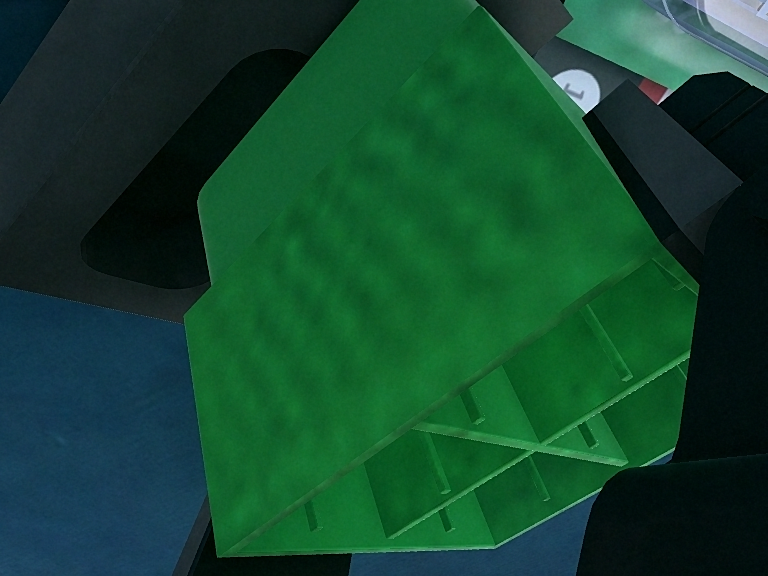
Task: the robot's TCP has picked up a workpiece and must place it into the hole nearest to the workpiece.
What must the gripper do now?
Tilt the workpiece's rear end 5° away from the viewer, pivoting on its leading end. Move the workpiece 23.2 mm to the left and 8.2 mm away from the viewer. Then guide it straight in.

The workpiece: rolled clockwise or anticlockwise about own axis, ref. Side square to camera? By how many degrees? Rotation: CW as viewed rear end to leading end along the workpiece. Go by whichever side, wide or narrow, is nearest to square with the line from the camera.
29° anticlockwise

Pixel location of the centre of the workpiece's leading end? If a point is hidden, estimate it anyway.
[343, 131]

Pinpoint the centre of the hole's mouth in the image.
[223, 190]

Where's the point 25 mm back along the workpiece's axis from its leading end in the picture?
[386, 235]

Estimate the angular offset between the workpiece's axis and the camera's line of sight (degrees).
40

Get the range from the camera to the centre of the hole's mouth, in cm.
11.9 cm

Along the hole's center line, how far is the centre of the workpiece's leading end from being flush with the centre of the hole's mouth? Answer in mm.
2.5 mm

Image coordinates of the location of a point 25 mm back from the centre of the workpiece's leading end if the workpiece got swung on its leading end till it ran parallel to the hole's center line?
[389, 244]

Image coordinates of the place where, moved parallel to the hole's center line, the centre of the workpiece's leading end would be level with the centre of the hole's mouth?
[339, 121]
